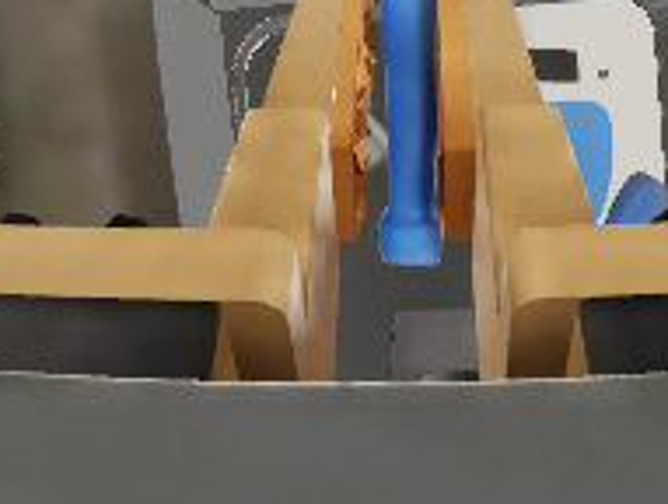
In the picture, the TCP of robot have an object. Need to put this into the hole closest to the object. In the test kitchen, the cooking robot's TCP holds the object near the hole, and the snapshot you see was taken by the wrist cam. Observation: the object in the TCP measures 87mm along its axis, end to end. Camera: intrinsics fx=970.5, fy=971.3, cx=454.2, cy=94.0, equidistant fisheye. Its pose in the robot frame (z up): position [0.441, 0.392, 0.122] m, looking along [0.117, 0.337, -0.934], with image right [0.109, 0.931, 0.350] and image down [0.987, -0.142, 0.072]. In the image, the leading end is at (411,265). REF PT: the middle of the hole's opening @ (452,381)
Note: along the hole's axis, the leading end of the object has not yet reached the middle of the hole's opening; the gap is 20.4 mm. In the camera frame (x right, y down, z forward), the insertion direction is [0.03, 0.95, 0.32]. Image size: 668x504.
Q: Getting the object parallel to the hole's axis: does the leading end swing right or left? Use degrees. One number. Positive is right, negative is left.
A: 1

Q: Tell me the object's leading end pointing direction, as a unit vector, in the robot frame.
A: [0.93, 0.03, -0.37]

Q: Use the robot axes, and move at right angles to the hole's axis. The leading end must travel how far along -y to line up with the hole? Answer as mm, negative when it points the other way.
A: -4.9

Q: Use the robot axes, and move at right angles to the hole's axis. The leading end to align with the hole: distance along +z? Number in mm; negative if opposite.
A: 1.4

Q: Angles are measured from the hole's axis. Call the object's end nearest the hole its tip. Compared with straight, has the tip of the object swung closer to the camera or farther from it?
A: farther

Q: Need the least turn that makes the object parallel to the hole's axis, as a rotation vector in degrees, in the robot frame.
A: [0, -9, -2]

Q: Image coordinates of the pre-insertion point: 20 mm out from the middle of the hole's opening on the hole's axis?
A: (448,265)

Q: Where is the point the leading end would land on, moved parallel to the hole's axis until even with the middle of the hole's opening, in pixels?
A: (418,383)

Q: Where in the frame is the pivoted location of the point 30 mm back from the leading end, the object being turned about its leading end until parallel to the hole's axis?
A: (401,58)
